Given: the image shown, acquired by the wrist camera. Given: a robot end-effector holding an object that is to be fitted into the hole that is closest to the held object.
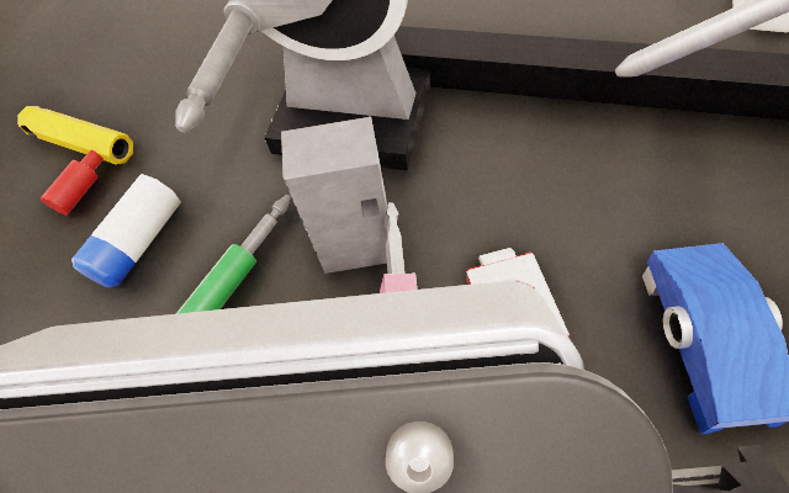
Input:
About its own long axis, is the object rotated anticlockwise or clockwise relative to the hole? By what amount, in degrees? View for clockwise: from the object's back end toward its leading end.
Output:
Clockwise, 13°
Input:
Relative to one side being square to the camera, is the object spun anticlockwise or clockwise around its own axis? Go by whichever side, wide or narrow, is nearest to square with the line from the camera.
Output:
Clockwise
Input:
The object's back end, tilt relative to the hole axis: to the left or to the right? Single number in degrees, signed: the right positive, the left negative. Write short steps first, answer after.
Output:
Leading end at x=389, y=207
30 mm back along its center line: x=395, y=270
If it were straight, that would be at x=399, y=269
The difference has a component of 4.2 px to the left
At about 2.56 px/mm, that's 4.2 / 2.56 = 1.6 mm
Its back end leans asin(1.6 / 30) = 3° that way, so its leading end points to the right
=> -3
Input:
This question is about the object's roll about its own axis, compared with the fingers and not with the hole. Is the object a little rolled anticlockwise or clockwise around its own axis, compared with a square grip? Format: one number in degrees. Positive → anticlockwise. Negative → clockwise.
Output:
-14
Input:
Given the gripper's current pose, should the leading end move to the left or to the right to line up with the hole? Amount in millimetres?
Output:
Left, 8.5 mm
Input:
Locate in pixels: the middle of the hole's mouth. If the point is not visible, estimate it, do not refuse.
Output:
x=369, y=208
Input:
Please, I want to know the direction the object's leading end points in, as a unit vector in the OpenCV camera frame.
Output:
[-0.08, -0.86, 0.50]
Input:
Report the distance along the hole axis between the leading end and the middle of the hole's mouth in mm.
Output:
0.5 mm
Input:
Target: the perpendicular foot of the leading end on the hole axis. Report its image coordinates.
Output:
x=369, y=209
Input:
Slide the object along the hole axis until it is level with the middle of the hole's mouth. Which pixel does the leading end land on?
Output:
x=389, y=206
